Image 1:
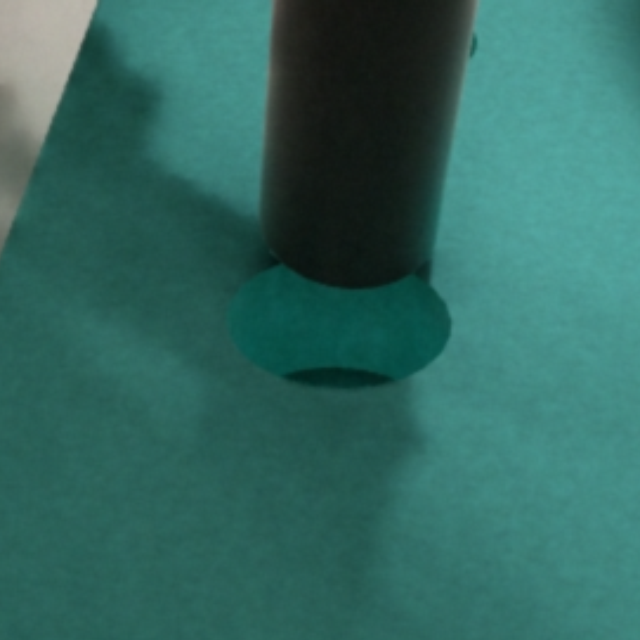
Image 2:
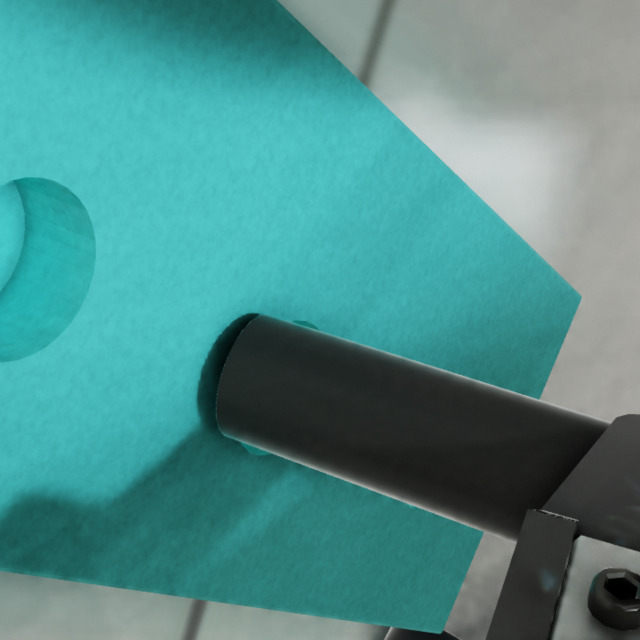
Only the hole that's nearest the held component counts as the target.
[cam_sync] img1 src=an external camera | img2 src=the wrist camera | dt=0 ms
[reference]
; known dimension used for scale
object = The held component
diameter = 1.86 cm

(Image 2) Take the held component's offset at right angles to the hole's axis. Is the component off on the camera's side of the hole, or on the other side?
the camera's side
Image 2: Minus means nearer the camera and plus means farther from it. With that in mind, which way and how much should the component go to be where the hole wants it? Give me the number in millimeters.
+13.6 mm
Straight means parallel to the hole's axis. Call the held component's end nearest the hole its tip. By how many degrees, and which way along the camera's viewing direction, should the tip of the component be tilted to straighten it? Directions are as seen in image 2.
14° away from the camera
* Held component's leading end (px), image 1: (348, 221)
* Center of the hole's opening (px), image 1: (339, 319)
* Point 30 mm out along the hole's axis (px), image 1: (346, 46)
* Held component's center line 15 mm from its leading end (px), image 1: (361, 116)
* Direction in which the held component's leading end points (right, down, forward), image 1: [-0.14, 0.55, 0.83]
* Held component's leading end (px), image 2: (247, 375)
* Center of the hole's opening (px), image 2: (283, 388)
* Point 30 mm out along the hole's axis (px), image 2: (443, 459)
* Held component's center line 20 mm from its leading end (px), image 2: (373, 418)
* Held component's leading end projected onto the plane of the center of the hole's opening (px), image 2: (234, 369)
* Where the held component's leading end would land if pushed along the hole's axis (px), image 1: (347, 243)
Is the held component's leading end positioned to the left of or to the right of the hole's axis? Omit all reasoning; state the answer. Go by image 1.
Right
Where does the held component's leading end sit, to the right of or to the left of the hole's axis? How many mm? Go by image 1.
0.6 mm right
